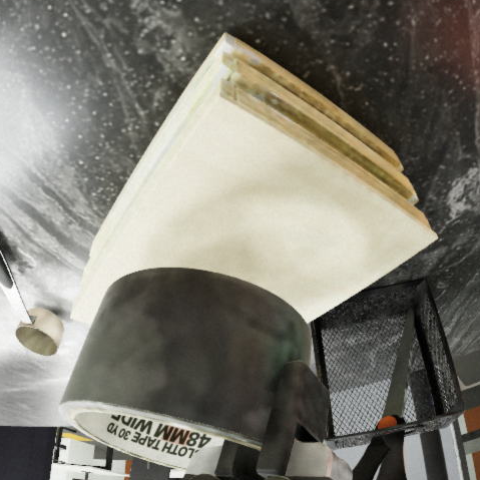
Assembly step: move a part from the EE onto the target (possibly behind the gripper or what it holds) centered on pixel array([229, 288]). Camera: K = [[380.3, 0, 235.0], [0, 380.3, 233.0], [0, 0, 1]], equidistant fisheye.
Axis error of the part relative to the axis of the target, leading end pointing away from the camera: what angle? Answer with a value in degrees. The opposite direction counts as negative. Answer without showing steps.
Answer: 3.5
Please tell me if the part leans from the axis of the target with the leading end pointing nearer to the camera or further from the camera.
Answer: further
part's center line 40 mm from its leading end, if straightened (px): (202,431)
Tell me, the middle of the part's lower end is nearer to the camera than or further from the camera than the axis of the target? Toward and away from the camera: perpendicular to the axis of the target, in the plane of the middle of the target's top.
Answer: nearer
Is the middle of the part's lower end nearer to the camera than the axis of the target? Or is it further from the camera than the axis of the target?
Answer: nearer
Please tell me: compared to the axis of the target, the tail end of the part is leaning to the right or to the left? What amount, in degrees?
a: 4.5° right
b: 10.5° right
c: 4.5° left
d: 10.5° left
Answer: d
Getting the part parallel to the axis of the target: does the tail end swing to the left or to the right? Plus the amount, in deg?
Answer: right, 10.5°
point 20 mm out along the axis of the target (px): (230,327)
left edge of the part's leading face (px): (105,315)
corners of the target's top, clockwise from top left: (220,91), (439,238), (233,366), (68,318)
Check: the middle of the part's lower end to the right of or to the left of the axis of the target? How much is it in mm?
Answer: left, 10.9 mm
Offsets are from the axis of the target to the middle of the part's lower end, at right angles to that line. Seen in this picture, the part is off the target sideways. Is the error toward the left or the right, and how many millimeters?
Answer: Toward the left, 10.9 mm
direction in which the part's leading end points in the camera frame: [0.16, -0.69, 0.70]
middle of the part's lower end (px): (204,335)
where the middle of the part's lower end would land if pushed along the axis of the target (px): (205,283)
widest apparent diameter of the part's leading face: 212 px
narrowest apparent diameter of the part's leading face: 105 px
